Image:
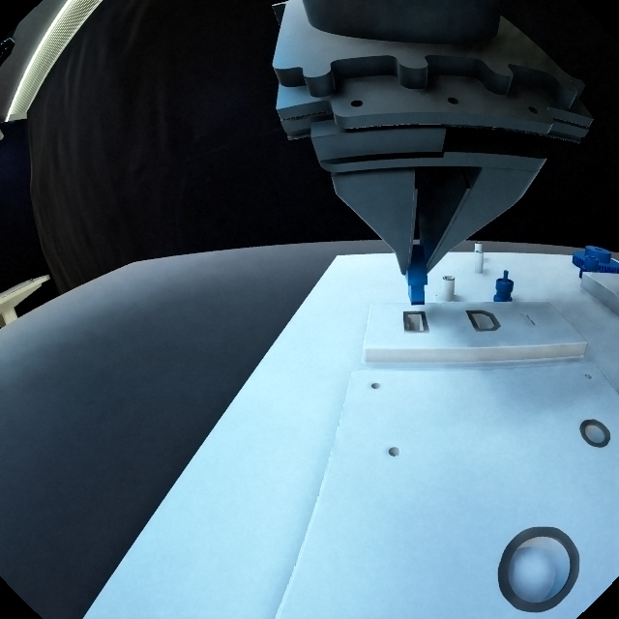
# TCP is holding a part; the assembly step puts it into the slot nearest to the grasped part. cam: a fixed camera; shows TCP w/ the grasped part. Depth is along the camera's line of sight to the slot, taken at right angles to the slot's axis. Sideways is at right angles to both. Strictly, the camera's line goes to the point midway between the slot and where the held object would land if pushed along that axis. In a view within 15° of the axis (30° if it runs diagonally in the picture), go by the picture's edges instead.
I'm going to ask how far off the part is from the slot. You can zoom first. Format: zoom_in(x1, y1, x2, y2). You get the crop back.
zoom_in(310, 210, 470, 370)
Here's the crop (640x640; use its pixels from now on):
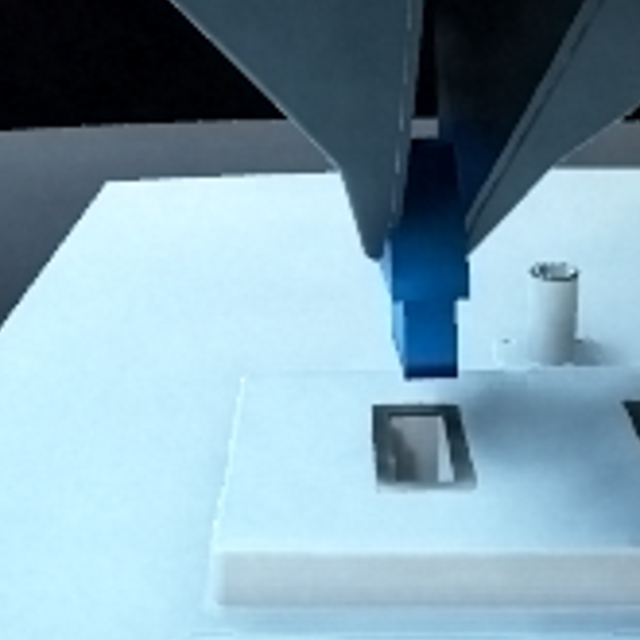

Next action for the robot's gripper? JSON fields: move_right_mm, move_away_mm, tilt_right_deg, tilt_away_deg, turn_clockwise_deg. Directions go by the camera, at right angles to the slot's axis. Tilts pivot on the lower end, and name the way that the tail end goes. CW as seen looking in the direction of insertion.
{"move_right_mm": 0.0, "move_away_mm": -2.1, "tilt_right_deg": 2, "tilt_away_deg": -5, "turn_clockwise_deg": 2}

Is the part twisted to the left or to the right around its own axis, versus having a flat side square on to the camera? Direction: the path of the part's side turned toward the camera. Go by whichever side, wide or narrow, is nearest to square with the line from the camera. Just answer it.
right

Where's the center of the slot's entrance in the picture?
[420, 443]

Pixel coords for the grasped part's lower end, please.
[422, 355]

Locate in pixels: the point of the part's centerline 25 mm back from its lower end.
[415, 156]

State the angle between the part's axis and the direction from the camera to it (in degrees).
72 degrees

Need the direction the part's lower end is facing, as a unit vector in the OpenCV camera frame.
[0.13, 0.94, 0.31]

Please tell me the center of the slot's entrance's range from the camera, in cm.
14.6 cm

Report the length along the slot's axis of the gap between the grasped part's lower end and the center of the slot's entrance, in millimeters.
11.3 mm

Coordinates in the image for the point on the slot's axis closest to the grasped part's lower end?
[422, 362]
